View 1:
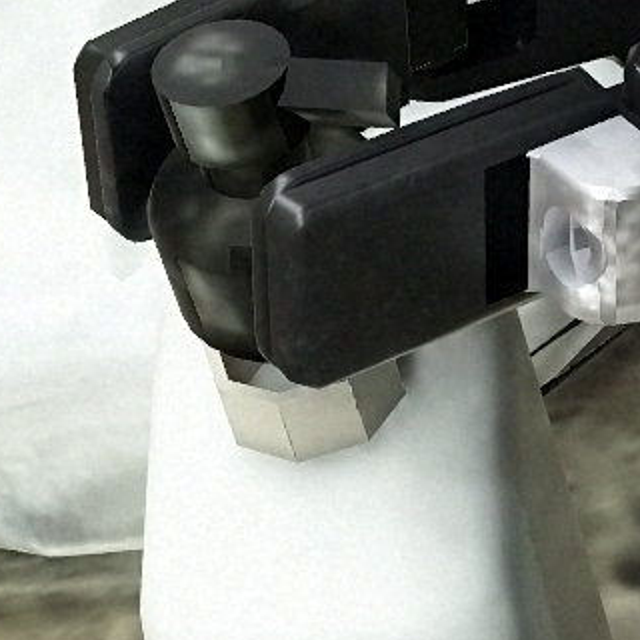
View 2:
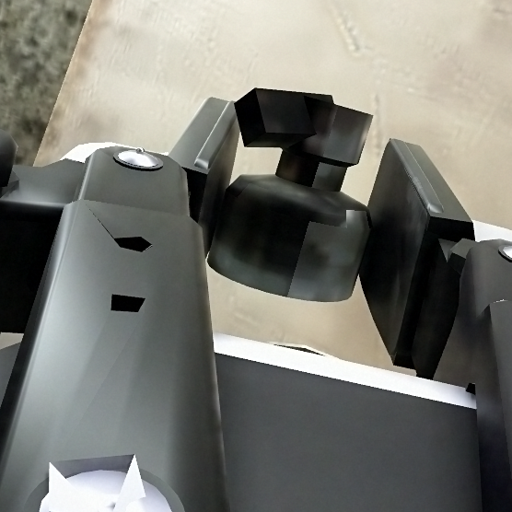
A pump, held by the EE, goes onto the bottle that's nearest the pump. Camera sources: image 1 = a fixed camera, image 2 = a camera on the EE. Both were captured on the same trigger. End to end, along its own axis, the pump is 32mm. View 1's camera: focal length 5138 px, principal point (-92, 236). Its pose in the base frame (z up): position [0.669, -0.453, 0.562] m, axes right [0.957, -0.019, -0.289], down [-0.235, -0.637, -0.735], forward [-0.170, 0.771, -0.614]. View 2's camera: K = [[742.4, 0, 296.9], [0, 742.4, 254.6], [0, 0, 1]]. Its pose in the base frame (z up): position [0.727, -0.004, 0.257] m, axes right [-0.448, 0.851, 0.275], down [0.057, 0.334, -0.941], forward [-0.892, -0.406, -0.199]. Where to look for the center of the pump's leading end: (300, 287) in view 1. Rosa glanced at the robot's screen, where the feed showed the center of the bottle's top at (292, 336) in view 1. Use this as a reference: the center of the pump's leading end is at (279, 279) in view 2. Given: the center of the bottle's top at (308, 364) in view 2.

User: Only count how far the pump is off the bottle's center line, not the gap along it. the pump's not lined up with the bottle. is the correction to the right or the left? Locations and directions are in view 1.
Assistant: to the left

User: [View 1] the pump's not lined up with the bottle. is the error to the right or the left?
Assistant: to the right

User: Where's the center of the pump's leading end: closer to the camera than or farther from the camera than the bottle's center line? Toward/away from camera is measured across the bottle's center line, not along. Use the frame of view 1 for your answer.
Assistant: Closer

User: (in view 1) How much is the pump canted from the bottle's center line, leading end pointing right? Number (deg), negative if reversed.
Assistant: +1

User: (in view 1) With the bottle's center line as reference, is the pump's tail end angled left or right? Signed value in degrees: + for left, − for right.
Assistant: +1

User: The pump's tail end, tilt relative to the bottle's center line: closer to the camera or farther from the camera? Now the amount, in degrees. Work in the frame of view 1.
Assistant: 0°

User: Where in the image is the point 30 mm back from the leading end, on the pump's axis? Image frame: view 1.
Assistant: (220, 66)

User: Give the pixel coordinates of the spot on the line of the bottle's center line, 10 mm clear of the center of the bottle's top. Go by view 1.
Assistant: (269, 266)

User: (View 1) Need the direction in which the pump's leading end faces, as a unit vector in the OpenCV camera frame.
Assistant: [0.31, 0.73, 0.61]

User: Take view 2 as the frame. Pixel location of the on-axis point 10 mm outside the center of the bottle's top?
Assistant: (324, 310)

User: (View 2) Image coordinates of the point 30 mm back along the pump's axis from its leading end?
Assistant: (331, 105)

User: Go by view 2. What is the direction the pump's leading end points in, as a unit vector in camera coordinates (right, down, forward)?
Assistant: [-0.28, 0.94, 0.18]

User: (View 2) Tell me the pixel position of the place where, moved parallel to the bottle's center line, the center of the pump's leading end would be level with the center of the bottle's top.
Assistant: (259, 350)

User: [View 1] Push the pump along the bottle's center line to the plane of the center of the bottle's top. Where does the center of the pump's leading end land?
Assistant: (331, 380)
